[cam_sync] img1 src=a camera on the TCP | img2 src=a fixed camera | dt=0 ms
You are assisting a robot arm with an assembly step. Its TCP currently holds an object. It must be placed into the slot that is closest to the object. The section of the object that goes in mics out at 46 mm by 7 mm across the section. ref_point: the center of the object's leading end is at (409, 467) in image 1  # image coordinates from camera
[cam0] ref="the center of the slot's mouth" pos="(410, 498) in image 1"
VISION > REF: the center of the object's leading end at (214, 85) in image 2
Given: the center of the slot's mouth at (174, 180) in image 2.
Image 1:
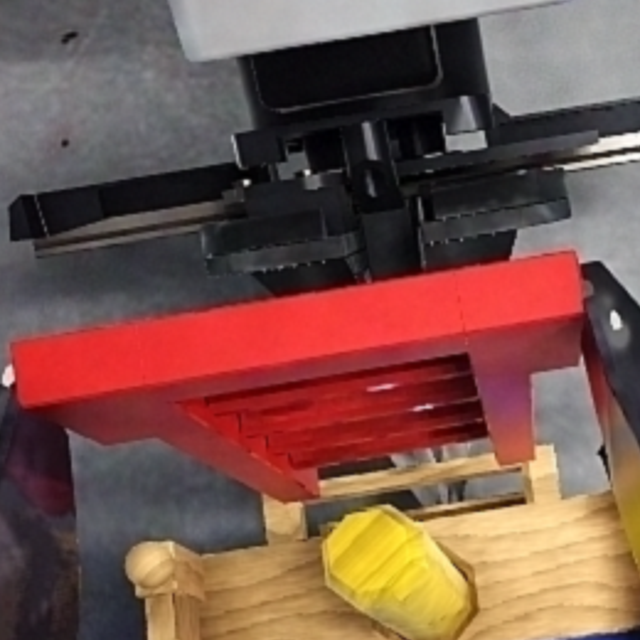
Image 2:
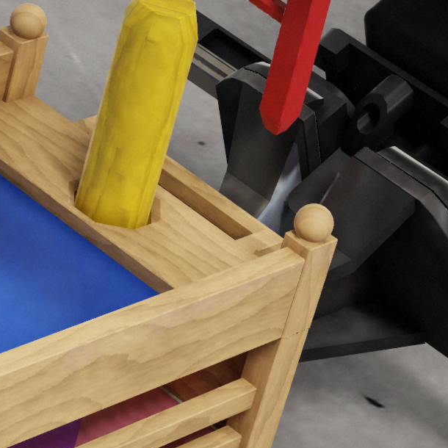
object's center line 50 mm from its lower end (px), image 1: (371, 418)
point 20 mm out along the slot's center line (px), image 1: (392, 475)
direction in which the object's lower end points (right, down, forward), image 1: [-0.03, 0.11, 0.99]
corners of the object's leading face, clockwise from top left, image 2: (142, 40), (156, 34), (289, 131), (275, 137)
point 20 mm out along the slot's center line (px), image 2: (194, 110)
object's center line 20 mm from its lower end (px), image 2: (232, 15)
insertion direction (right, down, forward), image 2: [-0.22, 0.82, 0.53]
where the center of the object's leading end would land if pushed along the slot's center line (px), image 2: (184, 192)
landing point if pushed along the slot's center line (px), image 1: (434, 502)
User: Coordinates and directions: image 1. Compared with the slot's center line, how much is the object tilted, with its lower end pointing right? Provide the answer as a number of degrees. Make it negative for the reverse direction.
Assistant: -3.7
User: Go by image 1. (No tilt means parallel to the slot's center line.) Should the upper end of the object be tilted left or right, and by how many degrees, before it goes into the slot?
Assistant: Left, 3.7 degrees
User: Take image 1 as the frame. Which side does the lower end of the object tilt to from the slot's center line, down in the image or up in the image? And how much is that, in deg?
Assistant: up, 6.1°
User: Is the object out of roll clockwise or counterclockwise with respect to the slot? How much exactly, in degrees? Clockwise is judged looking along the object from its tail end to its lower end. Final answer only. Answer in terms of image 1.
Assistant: counterclockwise, 1.2°
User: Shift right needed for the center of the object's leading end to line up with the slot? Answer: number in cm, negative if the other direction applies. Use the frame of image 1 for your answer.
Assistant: -0.51
